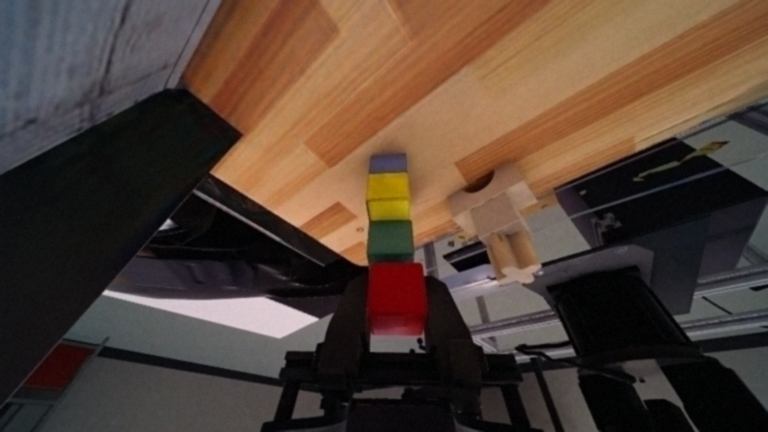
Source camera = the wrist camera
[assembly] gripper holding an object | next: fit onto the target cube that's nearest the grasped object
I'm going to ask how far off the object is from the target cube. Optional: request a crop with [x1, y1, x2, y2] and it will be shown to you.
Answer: [310, 210, 450, 350]
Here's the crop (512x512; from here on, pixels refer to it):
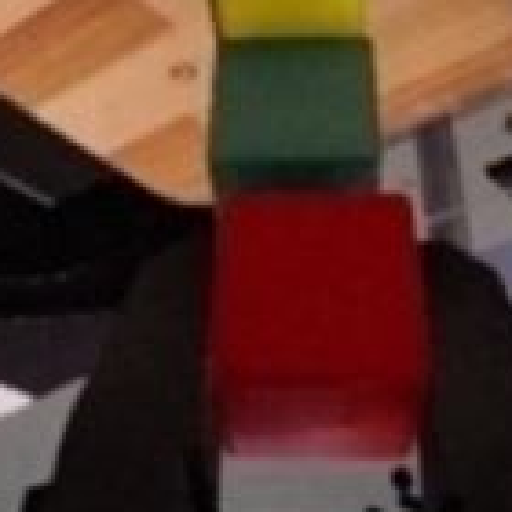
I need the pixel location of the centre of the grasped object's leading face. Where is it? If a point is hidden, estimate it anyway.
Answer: (315, 241)
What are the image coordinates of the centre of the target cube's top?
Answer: (296, 210)
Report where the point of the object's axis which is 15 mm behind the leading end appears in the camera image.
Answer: (317, 328)
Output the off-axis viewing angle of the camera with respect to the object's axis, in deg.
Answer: 60
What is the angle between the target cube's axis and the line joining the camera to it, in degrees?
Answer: 59
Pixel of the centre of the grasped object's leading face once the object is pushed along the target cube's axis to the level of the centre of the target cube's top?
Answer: (314, 195)
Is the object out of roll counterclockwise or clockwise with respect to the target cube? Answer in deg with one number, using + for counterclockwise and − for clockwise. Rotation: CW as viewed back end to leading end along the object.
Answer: -1
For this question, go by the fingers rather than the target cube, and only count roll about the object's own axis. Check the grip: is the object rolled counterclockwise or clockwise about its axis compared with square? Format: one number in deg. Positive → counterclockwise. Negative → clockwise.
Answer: 0
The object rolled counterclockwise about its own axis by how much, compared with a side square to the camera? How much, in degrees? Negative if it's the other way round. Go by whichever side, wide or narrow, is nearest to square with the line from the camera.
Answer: 0
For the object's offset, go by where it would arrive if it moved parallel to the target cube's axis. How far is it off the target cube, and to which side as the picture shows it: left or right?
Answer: 3.1 mm to the right
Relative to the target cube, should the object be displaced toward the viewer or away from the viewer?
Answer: Away from the viewer
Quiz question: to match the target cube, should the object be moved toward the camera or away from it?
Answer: Away from it
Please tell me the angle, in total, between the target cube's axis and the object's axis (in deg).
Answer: 1
